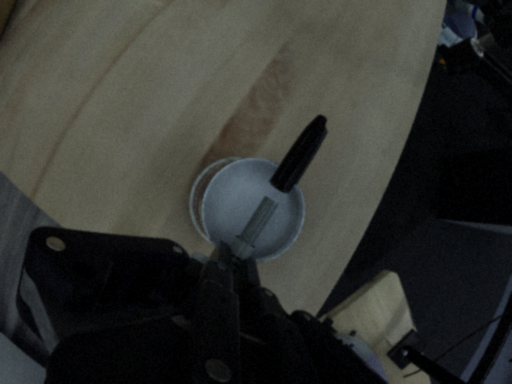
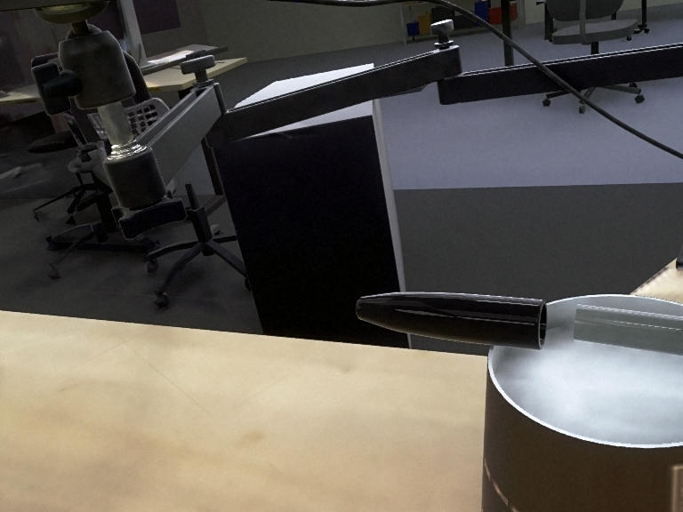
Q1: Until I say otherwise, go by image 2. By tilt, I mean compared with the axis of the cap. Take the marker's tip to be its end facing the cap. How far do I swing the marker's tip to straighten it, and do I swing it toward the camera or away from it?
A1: 3°, away from the camera
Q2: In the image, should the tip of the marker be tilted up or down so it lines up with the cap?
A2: down
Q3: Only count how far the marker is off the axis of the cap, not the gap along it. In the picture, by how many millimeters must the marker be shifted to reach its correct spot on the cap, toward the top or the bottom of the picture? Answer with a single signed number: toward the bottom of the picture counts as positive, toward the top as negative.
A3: +1.5 mm
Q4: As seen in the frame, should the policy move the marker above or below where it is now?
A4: Below
